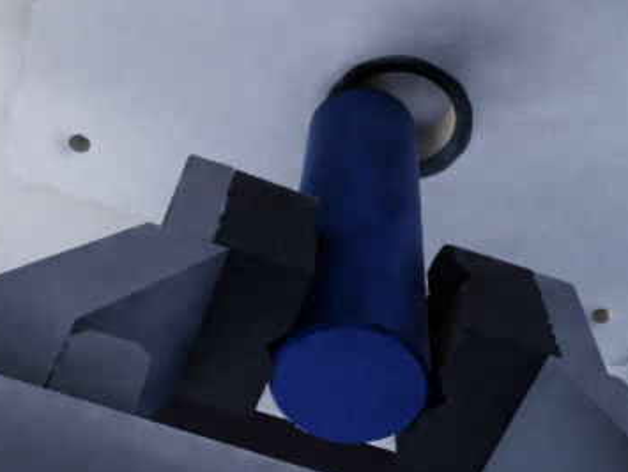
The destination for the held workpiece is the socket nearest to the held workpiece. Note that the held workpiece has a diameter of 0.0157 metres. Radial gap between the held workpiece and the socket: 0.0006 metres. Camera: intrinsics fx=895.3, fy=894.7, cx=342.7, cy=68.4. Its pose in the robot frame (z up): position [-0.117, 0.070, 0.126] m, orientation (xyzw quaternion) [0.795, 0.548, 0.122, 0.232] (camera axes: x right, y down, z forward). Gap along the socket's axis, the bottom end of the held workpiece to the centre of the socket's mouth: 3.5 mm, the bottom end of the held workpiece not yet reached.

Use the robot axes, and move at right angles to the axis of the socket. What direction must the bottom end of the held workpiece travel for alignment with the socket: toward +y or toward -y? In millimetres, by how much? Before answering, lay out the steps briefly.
Move to the right ≈ 5.0 mm, along [0.39, 0.92, 0.00]
Move away from the viewer ≈ -0.1 mm, along [0.92, -0.39, 0.00]
y: 5.0 × 0.92 + -0.1 × -0.39 = 4.6 mm
Answer: +y, 4.6 mm
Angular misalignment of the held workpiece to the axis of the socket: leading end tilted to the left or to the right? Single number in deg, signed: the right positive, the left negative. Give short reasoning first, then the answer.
Leading end at (362, 134)
30 mm back along its center line: (356, 262)
If it were straight, that would be at (351, 279)
The difference has a component of 3.6 px to the right
At about 8.65 px/mm, that's 3.6 / 8.65 = 0.4 mm
Its tail end leans asin(0.4 / 30) = 1° that way, so its leading end points to the left
Answer: -1
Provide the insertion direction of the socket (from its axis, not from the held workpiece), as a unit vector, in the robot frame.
[0.00, 0.00, -1.00]
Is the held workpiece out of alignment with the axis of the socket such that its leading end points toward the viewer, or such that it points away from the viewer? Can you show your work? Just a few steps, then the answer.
Leading end at (362, 134)
30 mm back along its center line: (356, 262)
If it were straight, that would be at (351, 279)
The difference has a component of 16.6 px toward the viewer
At about 6.48 px/mm, that's 16.6 / 6.48 = 2.6 mm
Its tail end leans asin(2.6 / 30) = 5° that way, so its leading end points away from the viewer
Answer: Away
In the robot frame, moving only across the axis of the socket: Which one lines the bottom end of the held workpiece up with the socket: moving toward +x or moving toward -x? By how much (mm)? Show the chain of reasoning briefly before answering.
Move to the right ≈ 5.0 mm, along [0.39, 0.92, 0.00]
Move away from the viewer ≈ -0.1 mm, along [0.92, -0.39, 0.00]
x: 5.0 × 0.39 + -0.1 × 0.92 = 1.9 mm
Answer: +x, 1.9 mm
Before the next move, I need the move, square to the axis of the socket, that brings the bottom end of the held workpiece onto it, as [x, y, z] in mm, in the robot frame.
[1.8, 4.7, 0.0]
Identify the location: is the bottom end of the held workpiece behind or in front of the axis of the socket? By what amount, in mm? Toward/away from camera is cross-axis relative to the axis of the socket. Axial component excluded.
Behind, 0.1 mm
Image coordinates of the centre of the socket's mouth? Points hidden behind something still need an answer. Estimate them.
(397, 121)
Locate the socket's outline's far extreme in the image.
(394, 168)
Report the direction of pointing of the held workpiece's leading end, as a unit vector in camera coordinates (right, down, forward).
[0.04, -0.43, 0.90]
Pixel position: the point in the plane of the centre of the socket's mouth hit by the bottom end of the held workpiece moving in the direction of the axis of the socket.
(363, 120)
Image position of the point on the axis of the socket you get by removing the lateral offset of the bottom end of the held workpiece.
(397, 135)
